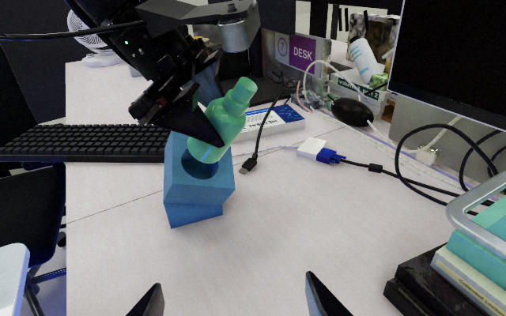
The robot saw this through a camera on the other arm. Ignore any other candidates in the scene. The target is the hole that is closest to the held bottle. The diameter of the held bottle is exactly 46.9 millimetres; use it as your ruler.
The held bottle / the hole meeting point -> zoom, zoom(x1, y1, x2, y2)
zoom(130, 70, 270, 210)
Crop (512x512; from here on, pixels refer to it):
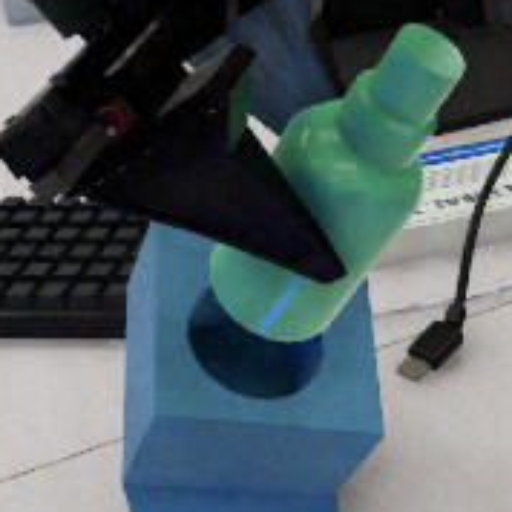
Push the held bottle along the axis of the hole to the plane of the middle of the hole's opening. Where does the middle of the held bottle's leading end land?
(240, 344)
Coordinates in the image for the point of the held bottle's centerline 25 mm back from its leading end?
(301, 243)
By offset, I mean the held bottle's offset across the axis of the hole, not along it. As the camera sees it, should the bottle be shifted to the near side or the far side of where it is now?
the far side
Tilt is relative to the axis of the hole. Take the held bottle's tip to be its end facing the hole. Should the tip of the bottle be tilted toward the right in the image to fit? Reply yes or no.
yes
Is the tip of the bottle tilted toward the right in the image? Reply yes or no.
no
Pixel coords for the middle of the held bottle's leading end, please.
(271, 288)
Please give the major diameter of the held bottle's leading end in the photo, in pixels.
133
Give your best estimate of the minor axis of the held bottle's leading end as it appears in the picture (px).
91
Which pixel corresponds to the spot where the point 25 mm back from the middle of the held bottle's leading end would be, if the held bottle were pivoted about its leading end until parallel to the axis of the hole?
(293, 247)
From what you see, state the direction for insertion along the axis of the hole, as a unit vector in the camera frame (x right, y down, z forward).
[-0.42, 0.52, 0.74]
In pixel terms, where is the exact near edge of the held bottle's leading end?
(247, 331)
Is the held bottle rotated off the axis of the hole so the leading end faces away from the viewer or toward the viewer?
toward
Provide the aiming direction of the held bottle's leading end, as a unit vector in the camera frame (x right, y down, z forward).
[-0.51, 0.58, 0.63]
